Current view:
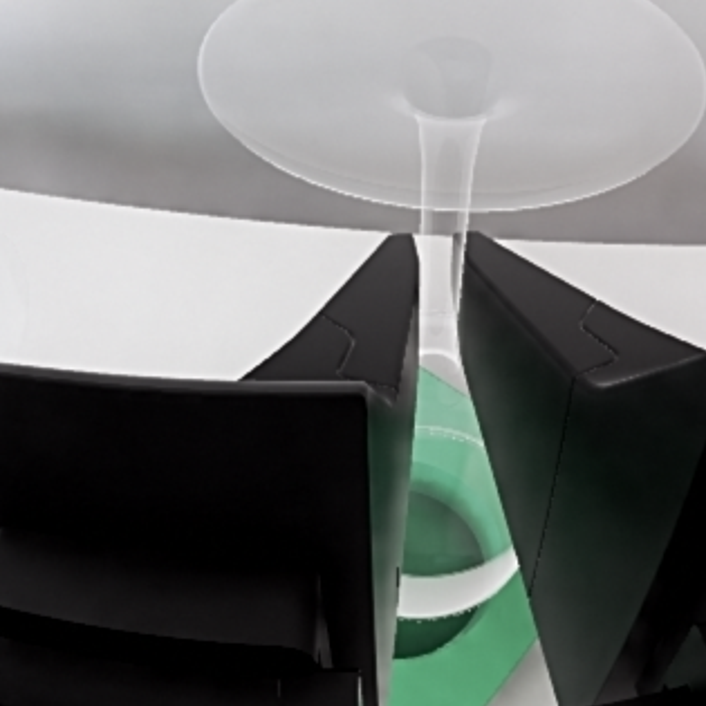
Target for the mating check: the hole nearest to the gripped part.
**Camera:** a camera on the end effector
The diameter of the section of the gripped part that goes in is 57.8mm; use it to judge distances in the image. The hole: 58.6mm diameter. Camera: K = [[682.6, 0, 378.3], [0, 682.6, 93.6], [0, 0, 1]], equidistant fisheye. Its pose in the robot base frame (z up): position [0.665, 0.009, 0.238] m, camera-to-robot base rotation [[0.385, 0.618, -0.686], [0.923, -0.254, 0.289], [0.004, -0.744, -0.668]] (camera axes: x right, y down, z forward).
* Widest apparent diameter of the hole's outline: 219 px
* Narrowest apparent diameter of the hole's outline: 199 px
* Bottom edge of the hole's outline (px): (394, 659)

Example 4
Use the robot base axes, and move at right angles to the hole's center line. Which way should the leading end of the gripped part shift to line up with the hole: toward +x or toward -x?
+x

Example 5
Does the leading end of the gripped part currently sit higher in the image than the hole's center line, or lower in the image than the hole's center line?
Higher

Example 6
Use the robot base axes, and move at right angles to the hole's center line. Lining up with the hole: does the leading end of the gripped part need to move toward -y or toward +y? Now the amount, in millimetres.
-y, 8.0 mm
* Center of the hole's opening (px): (393, 556)

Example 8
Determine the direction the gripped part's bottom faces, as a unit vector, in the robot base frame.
[0.16, -0.05, -0.99]

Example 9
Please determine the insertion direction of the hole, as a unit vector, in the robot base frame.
[0.00, 0.00, -1.00]

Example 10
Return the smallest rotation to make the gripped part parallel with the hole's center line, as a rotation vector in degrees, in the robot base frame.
[3, 9, 0]
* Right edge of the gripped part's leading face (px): (527, 514)
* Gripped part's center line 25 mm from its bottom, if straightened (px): (425, 497)
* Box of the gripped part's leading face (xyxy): [309, 430, 528, 621]
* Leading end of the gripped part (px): (419, 520)

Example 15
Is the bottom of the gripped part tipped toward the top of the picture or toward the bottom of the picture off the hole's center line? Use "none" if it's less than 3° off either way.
Down

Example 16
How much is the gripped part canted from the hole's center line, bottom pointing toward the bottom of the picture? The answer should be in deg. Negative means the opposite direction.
+9
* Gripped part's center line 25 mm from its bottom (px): (423, 480)
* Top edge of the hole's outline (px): (392, 459)
